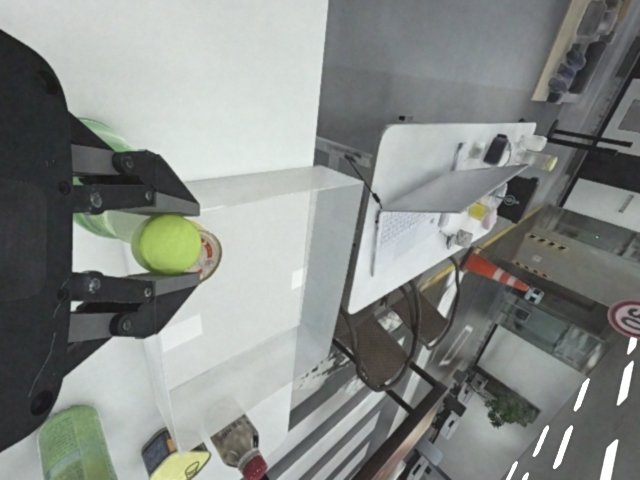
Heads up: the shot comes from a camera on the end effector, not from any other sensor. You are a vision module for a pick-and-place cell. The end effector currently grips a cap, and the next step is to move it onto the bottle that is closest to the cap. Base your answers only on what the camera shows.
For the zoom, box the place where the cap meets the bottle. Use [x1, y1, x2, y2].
[80, 150, 230, 300]
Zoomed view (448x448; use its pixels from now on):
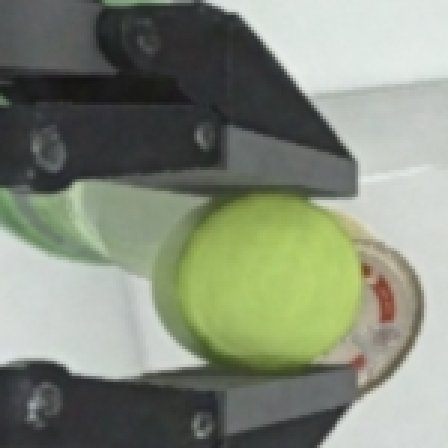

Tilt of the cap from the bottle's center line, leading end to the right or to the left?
left

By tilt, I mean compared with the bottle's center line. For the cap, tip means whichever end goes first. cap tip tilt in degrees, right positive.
-10

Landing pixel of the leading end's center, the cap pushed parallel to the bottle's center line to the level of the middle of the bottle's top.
(199, 220)

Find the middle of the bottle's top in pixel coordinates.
(178, 220)

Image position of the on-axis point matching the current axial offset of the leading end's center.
(227, 283)

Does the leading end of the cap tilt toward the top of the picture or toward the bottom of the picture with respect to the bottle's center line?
down

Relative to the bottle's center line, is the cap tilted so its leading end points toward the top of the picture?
no

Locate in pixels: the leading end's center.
(250, 281)
